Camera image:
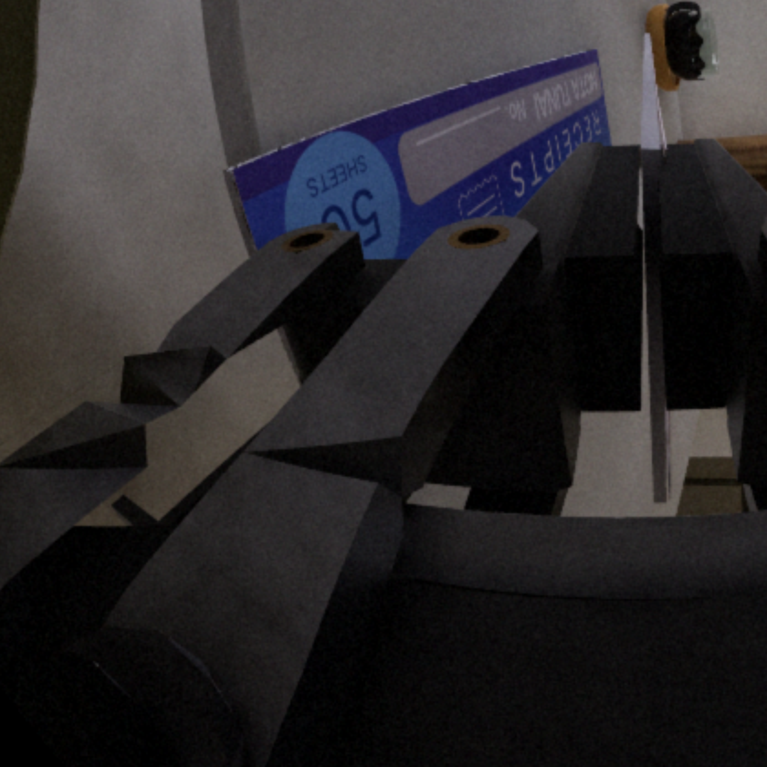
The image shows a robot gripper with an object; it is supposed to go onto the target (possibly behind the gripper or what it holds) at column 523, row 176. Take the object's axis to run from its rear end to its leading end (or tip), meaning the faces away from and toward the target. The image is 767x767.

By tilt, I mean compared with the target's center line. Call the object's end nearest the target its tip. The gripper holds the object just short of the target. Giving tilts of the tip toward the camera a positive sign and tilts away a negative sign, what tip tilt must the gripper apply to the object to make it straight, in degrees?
-13°
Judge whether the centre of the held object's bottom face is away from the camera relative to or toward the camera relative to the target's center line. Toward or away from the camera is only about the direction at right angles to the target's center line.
away
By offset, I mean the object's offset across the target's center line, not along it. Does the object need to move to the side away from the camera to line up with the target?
No
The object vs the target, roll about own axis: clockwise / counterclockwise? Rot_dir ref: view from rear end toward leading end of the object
counterclockwise
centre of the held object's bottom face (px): [647, 160]
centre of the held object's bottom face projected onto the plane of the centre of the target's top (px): [536, 171]
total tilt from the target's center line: 13°
